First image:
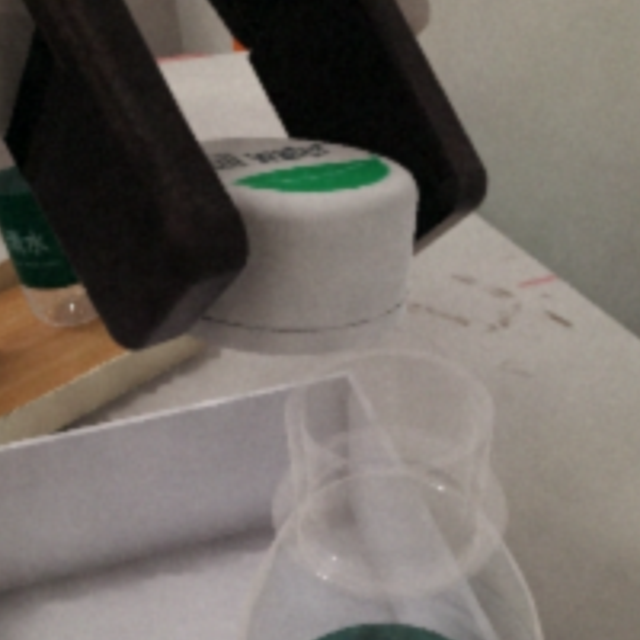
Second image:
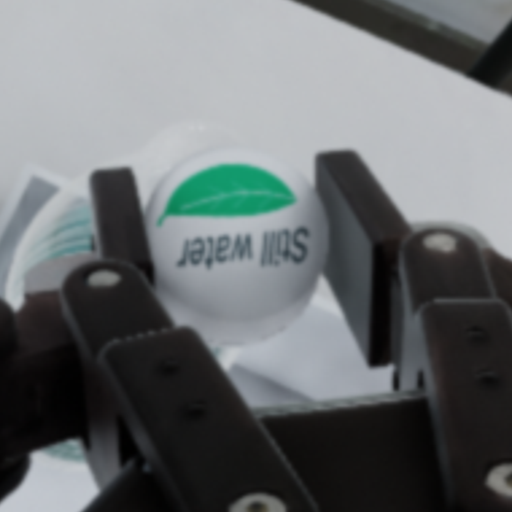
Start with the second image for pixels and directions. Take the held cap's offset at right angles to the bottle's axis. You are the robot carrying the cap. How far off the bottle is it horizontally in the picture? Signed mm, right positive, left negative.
+1.5 mm
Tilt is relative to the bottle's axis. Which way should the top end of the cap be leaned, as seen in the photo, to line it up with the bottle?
Right
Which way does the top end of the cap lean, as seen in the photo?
Left
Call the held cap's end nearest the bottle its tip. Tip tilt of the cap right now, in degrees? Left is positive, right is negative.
-10°
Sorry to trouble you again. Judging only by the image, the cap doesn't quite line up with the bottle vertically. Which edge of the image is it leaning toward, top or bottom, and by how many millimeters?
Bottom, 18.4 mm
